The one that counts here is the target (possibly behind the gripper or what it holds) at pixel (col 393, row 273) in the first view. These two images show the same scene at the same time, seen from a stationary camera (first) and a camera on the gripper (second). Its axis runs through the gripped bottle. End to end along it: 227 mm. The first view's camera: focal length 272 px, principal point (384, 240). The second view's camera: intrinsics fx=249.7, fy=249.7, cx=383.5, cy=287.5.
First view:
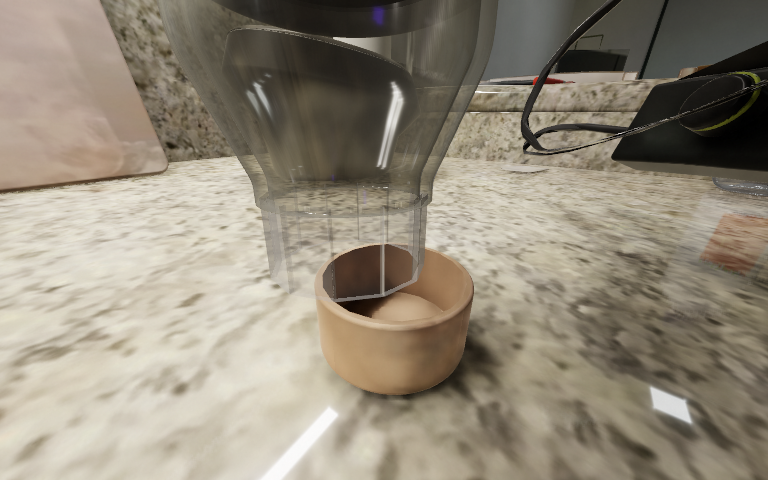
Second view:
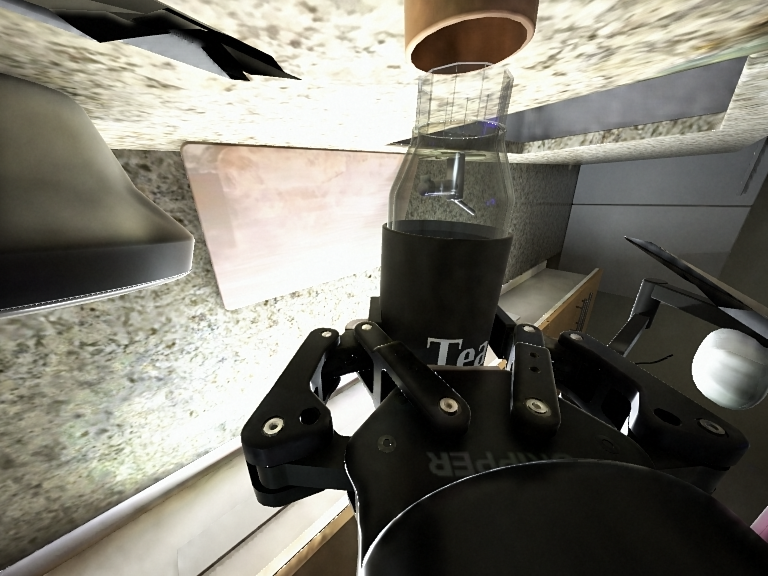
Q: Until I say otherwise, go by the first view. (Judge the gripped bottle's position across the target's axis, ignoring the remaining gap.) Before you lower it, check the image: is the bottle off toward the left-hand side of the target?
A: Yes
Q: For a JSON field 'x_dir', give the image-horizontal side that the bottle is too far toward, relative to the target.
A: left
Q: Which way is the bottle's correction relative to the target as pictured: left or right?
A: Right
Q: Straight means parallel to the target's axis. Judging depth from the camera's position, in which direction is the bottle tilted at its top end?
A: Away from the camera's position
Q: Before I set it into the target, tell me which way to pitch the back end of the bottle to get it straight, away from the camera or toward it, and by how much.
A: Toward the camera by 5°
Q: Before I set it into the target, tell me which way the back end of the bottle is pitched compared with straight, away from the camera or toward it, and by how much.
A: Away from the camera by 5°
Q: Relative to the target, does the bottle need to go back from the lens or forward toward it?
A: Back from the lens, 4.0 mm.
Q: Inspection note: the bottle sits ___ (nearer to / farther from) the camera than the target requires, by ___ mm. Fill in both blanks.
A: Nearer to, 4.0 mm
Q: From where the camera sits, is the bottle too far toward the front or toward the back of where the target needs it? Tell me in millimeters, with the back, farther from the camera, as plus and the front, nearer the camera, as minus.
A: -4.0 mm
